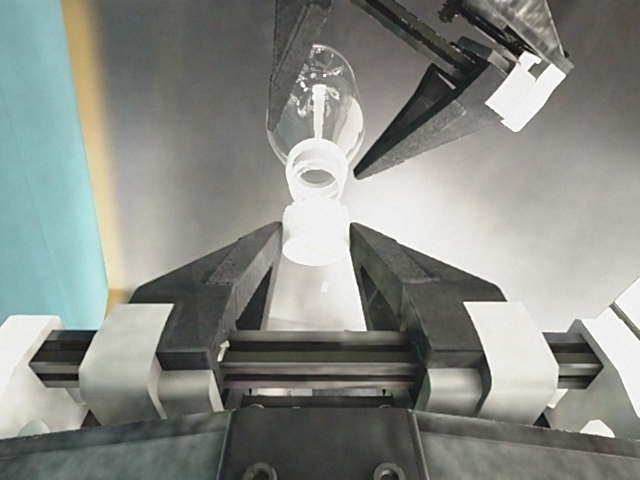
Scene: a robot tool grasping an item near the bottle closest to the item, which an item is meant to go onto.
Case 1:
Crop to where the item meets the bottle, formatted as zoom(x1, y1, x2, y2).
zoom(240, 130, 380, 270)
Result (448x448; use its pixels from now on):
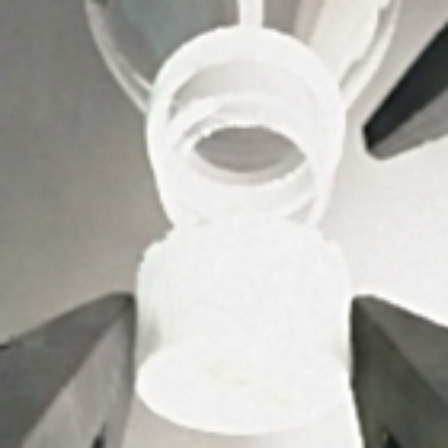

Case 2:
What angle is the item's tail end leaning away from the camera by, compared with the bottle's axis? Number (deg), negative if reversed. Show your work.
Leading end at [243, 276]
10 mm back along its center line: [243, 336]
If it were straight, that would be at [243, 316]
The difference has a component of 22.8 px away from the camera
At about 5.77 px/mm, that's 22.8 / 5.77 = 4.0 mm
Its tail end leans asin(4.0 / 10) = 24° that way, so its leading end points towards the camera
Answer: 24

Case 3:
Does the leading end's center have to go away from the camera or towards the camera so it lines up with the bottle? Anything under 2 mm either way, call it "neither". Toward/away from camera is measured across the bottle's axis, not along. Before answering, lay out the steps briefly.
Leading end at [243, 276], bottle at [244, 190]
Gap along the axis ≈ 11.1 mm
Pushed straight on, it lands at [242, 235]
Its miss has a component of 45.5 px away from the camera
Scale that way ≈ 5.74 px/mm
Offset = 45.5 / 5.74 = 7.9 mm
Answer: Towards
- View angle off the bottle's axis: 30 deg
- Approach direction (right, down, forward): [-0.01, -0.61, 0.79]
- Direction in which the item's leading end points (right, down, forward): [0.00, -0.87, 0.49]
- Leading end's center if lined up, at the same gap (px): [245, 229]
